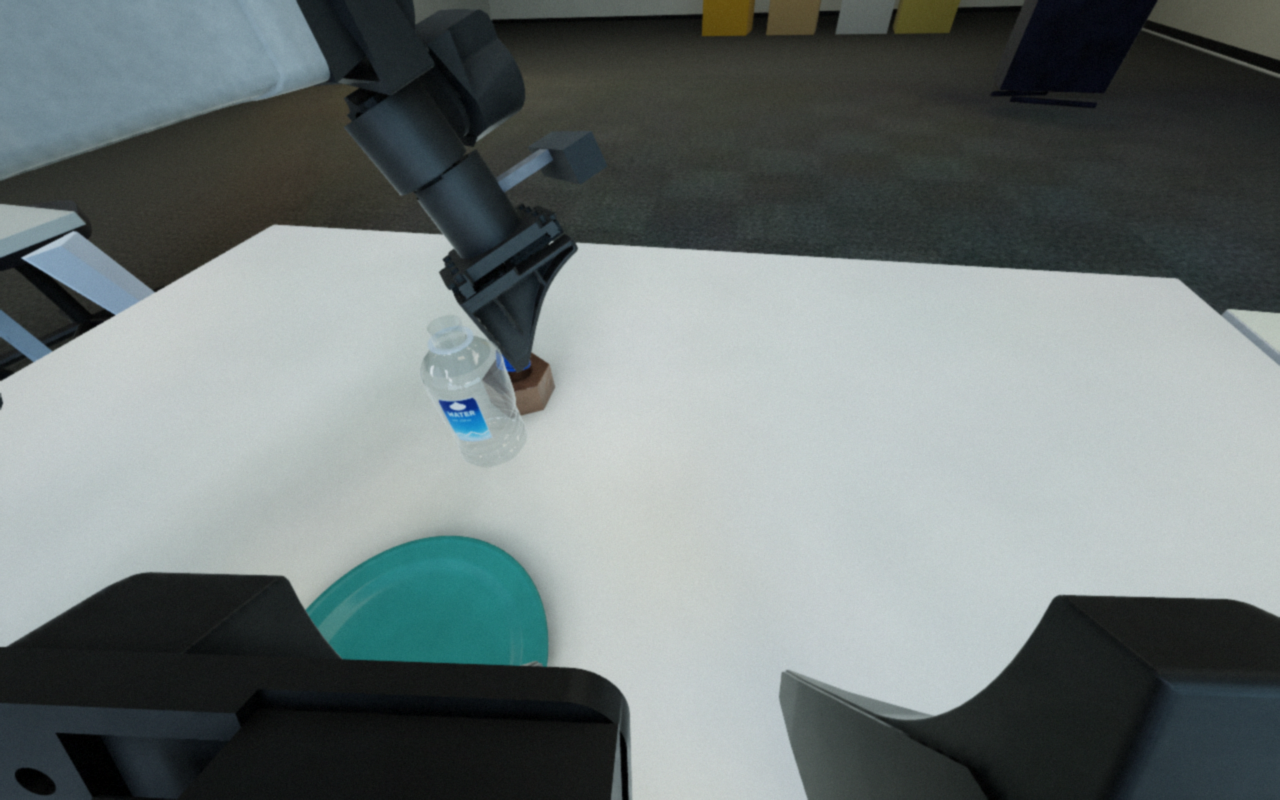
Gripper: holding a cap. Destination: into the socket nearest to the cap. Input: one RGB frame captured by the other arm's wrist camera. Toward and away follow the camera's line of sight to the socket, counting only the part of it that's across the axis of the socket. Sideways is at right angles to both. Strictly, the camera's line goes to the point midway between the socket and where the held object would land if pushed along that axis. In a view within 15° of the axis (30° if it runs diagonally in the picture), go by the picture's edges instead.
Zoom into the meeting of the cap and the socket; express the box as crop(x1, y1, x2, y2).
crop(480, 340, 580, 440)
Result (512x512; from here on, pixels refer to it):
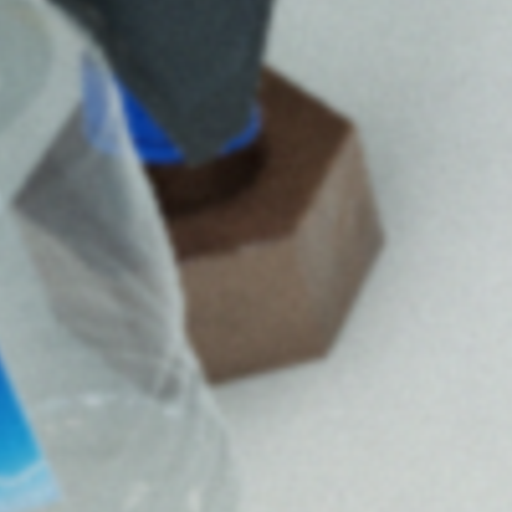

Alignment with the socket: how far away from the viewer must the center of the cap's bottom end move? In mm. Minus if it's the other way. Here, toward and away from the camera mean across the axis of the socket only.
+6.1

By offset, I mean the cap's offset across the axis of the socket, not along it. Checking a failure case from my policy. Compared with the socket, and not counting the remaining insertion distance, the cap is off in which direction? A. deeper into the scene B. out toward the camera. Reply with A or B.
B

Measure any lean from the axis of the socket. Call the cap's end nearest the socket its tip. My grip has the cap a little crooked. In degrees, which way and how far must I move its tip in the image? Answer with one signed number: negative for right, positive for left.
-12°

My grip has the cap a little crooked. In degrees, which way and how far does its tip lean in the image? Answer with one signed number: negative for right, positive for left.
12°

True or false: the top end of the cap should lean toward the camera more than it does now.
True

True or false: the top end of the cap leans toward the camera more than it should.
False
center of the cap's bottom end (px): (172, 128)
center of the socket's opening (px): (184, 160)
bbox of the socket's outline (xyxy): [99, 106, 268, 217]
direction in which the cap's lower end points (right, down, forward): [-0.06, 0.89, 0.45]
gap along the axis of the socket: 12.7 mm
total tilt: 19°
